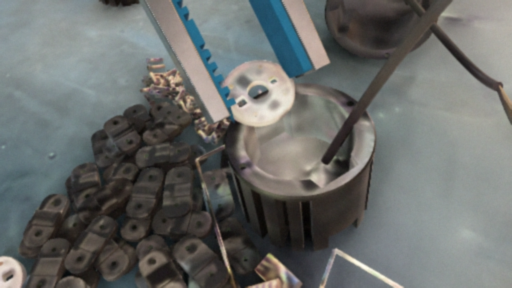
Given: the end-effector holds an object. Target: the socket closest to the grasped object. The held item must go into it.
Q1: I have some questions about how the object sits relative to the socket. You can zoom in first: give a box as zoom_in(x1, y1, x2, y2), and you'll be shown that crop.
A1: zoom_in(140, 18, 410, 288)
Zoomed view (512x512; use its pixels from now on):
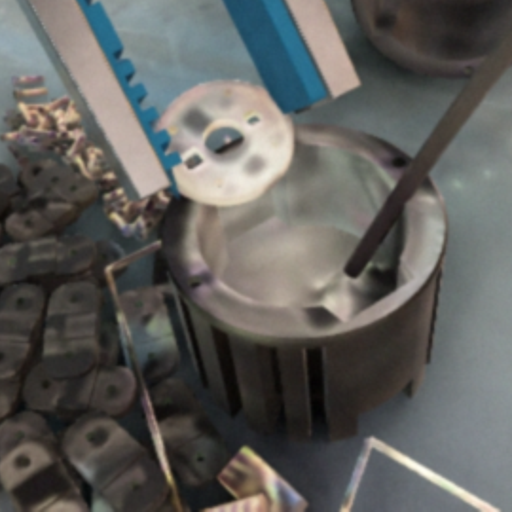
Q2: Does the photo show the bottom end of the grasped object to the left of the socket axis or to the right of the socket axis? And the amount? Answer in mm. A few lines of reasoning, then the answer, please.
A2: Leading end at x=225, y=144, socket at x=301, y=219
Gap along the axis ≈ 5.1 mm
Pushed straight in, it lands at x=228, y=163
Its miss has a component of 65.3 px left
Scale that way ≈ 5.43 px/mm
Offset = 65.3 / 5.43 = 12.0 mm
=> left, 12.0 mm
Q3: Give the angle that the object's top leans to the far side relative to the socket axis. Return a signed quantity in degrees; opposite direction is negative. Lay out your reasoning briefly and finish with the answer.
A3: Leading end at x=225, y=144
10 mm back along its center line: x=220, y=114
If it were straight, that would be at x=218, y=103
The difference has a component of 9.8 px to the near side
At about 3.78 px/mm, that's 9.8 / 3.78 = 2.6 mm
Its top leans asin(2.6 / 10) = 15° that way, so its leading end points to the far side
=> -15
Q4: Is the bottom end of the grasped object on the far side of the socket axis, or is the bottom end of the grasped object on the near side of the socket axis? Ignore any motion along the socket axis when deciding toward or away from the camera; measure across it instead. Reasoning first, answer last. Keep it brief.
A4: Leading end at x=225, y=144, socket at x=301, y=219
Gap along the axis ≈ 5.1 mm
Pushed straight in, it lands at x=228, y=163
Its miss has a component of 64.3 px to the far side
Scale that way ≈ 3.98 px/mm
Offset = 64.3 / 3.98 = 16.2 mm
=> far side
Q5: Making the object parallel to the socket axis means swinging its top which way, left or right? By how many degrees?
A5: left, 1°
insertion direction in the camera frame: [0.12, 0.63, 0.76]
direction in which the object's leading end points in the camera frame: [0.08, 0.42, 0.91]
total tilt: 15°
